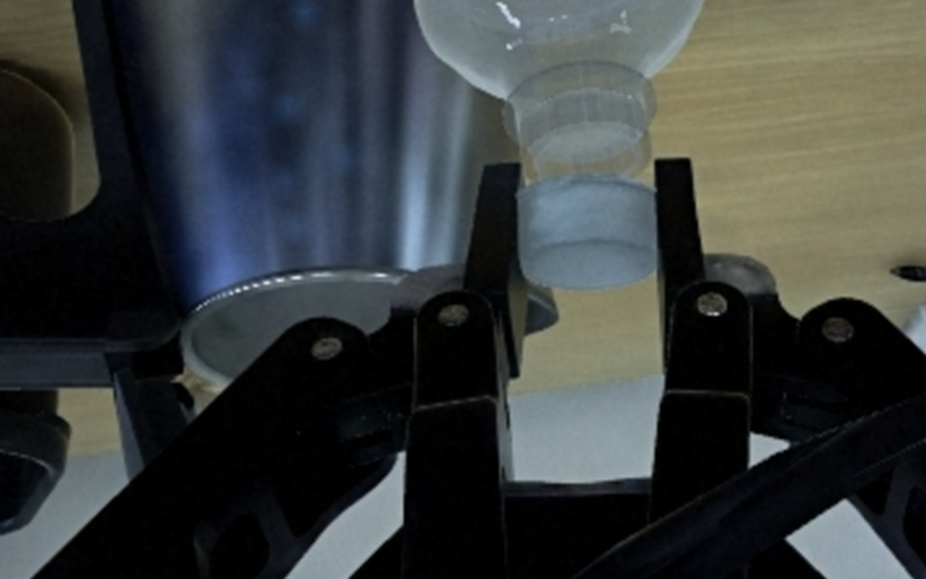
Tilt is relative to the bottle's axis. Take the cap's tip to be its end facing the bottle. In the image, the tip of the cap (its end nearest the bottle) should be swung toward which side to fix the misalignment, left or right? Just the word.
left
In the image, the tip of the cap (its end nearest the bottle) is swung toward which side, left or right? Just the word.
right
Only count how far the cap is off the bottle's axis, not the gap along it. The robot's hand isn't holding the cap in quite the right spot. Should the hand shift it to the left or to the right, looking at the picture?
It should shift it to the right.
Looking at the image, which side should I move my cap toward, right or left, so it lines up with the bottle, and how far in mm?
Right, 1.4 mm
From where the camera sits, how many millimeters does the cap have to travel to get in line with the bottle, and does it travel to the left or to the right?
1.4 mm, to the right
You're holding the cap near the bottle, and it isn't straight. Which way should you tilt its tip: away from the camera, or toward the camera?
away
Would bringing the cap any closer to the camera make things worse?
Yes
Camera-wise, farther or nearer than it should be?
Nearer
